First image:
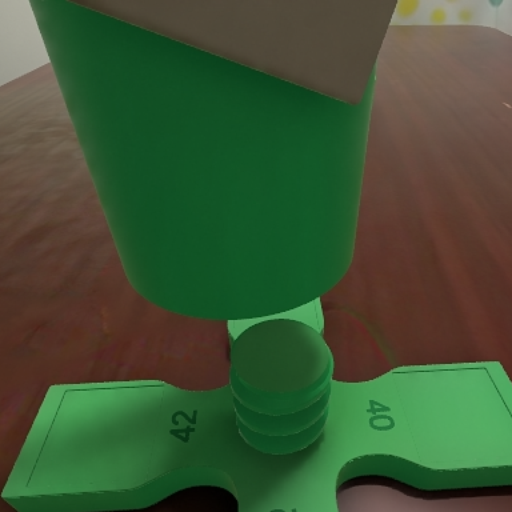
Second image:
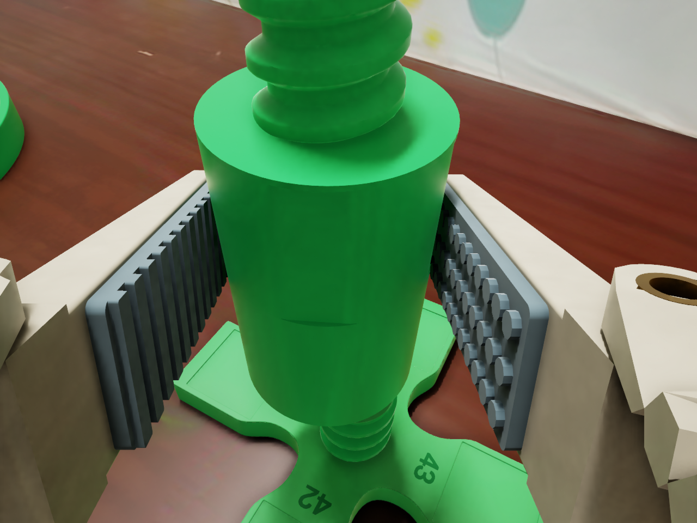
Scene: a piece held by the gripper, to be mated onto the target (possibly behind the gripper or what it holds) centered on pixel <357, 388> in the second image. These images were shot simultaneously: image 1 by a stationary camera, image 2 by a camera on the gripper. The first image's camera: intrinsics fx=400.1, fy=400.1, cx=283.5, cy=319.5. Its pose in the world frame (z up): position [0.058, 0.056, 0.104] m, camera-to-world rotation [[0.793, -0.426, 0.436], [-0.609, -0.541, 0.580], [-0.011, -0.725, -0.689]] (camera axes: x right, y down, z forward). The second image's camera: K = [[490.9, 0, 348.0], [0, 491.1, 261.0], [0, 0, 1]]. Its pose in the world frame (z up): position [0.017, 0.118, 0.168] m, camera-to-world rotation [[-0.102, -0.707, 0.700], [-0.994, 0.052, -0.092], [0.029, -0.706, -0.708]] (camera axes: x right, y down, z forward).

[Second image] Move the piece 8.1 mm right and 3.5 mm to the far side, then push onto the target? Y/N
Yes. It's already straight, so go ahead.
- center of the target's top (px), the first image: (280, 351)
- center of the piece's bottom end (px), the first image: (240, 243)
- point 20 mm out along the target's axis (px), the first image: (278, 279)
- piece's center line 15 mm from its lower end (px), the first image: (231, 163)
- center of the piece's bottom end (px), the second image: (329, 349)
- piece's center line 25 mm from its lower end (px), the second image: (329, 283)
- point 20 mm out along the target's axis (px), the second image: (360, 349)
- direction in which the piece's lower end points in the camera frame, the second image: [-0.02, 0.71, 0.71]
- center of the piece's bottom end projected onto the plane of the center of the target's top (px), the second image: (329, 397)
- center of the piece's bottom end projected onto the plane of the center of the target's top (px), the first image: (249, 334)

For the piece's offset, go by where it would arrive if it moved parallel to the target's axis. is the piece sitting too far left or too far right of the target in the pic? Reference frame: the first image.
too far left

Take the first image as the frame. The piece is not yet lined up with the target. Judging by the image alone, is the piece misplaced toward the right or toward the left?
Toward the left
